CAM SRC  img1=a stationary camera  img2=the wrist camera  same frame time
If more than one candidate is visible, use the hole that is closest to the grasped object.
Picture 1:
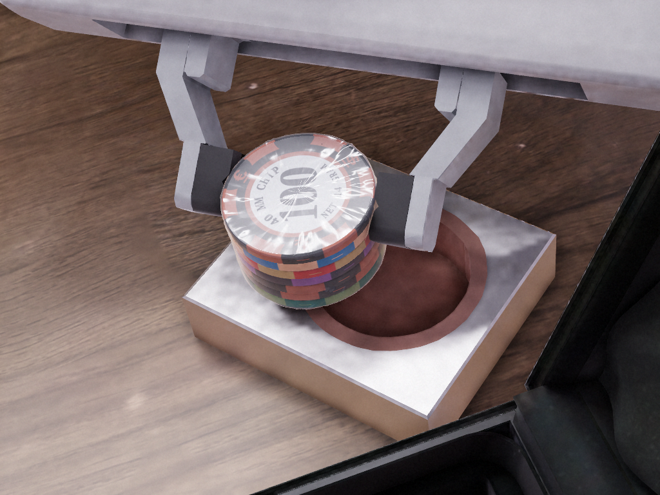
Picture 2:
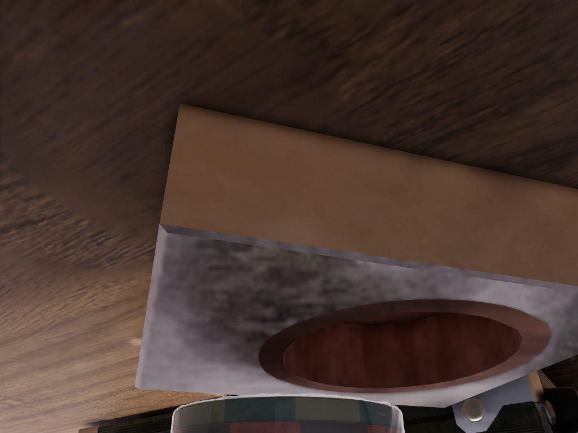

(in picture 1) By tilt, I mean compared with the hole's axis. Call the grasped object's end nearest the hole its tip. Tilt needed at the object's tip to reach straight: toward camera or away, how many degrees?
Toward, 3°
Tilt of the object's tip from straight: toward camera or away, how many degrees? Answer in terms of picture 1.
Away, 3°
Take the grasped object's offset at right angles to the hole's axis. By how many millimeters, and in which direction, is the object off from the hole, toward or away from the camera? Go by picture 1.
5.8 mm away from the camera
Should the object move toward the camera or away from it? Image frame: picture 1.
toward
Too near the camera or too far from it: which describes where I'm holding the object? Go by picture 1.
Too far from it.
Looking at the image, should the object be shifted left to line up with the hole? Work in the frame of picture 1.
No
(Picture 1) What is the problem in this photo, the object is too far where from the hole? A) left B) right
A
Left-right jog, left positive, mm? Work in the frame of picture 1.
-20.4 mm
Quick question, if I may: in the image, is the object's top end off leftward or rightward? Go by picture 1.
It is off 2° leftward.
